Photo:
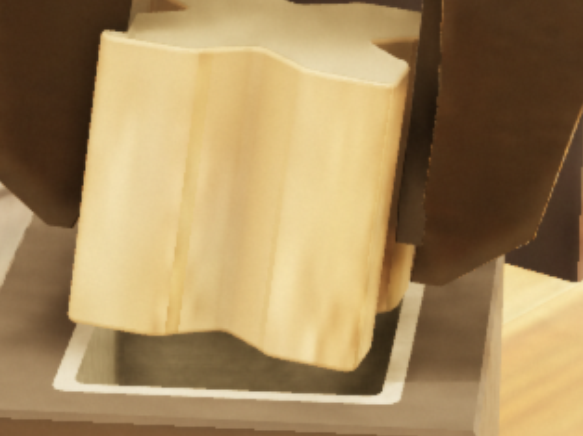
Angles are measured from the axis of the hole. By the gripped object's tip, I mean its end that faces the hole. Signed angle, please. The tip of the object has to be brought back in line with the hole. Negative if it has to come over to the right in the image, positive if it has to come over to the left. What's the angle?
-6.4°
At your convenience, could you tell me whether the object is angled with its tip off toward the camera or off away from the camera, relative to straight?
Toward
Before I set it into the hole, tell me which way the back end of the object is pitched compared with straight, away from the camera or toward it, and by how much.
Away from the camera by 2.1°
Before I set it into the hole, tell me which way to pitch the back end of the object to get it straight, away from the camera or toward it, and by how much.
Toward the camera by 2.1°
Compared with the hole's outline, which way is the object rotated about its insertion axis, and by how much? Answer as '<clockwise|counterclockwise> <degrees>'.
clockwise 6.5
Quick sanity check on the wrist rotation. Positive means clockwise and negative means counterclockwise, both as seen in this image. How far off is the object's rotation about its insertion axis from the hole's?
6.5°
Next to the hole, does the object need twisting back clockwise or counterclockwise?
counterclockwise
